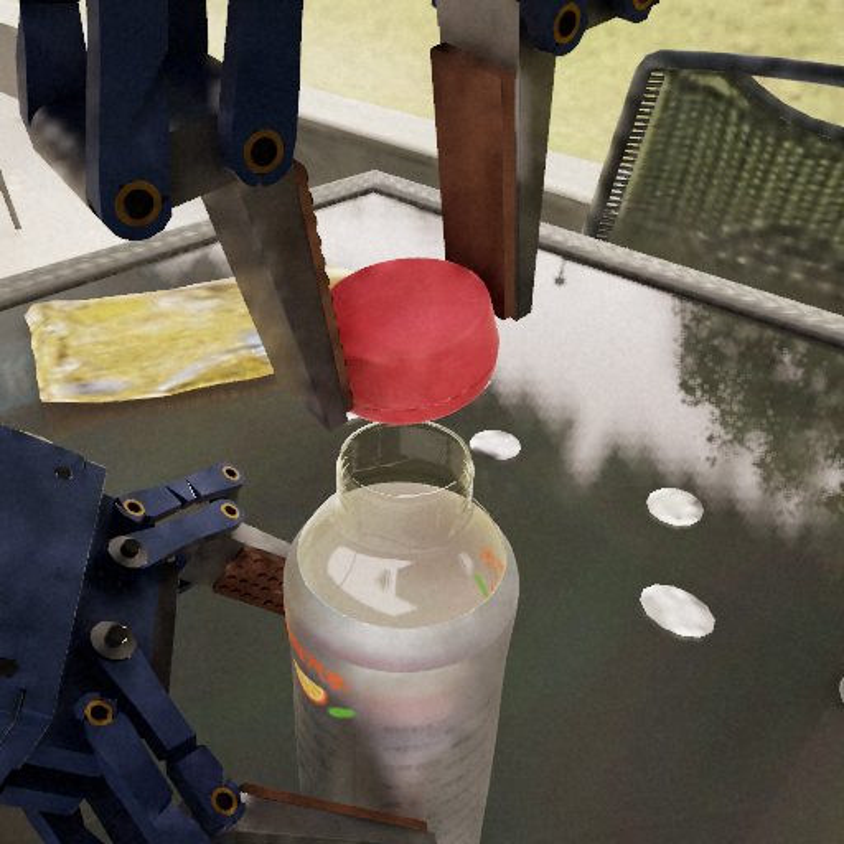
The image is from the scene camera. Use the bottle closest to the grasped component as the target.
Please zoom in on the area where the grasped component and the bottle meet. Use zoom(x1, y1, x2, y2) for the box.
zoom(240, 160, 580, 500)
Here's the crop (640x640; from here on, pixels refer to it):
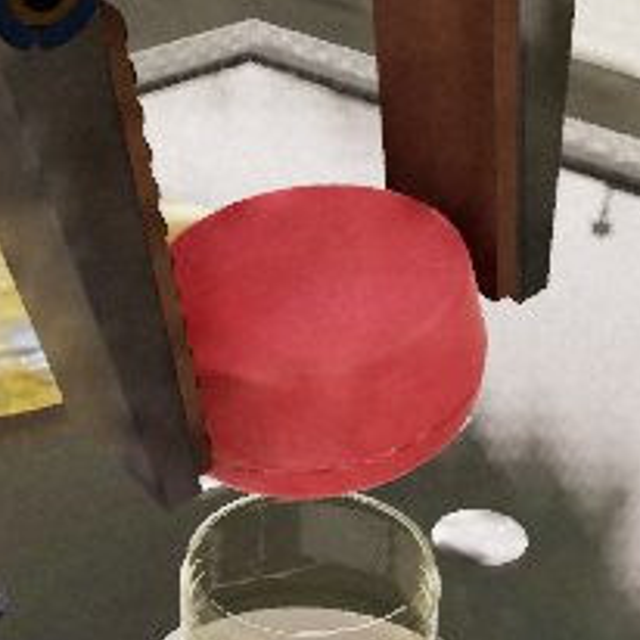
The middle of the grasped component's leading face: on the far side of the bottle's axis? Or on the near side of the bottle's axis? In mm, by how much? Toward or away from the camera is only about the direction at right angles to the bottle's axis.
7.5 mm to the far side
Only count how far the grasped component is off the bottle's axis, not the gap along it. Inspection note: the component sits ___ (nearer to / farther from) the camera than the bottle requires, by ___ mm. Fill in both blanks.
Farther from, 7.5 mm
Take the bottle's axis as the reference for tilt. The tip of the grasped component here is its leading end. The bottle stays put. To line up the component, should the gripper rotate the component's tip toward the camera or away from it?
Rotate the tip 9.3° toward the camera.
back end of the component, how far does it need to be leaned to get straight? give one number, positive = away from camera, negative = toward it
+9.3°
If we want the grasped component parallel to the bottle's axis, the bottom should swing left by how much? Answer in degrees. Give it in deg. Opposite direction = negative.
9.3
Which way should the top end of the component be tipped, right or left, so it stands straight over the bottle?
It should be tipped right.
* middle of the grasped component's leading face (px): (322, 395)
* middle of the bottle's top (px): (311, 556)
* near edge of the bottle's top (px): (308, 636)
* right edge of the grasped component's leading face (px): (481, 381)
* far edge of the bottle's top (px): (314, 486)
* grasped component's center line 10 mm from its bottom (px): (311, 327)
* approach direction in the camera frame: [-0.04, 0.82, 0.56]
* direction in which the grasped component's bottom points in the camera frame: [0.12, 0.72, 0.68]
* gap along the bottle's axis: 18.1 mm
